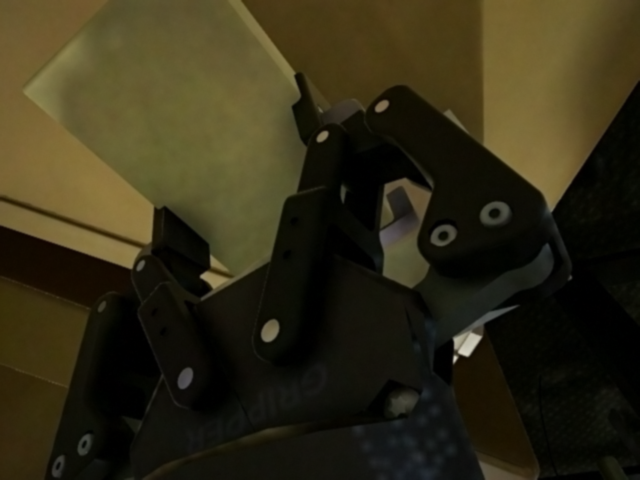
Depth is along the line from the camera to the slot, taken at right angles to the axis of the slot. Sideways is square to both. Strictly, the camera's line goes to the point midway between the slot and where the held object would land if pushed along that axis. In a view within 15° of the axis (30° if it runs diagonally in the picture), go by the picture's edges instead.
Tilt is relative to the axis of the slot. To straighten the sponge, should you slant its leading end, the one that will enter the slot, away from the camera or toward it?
away
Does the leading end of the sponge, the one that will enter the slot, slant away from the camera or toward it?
toward
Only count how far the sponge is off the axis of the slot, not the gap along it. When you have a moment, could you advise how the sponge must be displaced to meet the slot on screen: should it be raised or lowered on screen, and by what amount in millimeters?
Raised, 4.1 mm
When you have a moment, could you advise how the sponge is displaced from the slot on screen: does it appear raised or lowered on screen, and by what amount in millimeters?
Lowered, 4.1 mm
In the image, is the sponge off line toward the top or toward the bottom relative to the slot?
Toward the bottom
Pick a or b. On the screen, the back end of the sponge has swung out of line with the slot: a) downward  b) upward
b
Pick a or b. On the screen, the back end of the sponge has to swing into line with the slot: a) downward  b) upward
a
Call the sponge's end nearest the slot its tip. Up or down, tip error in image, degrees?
Down 3°
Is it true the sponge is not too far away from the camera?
No
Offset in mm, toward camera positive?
-1.7 mm
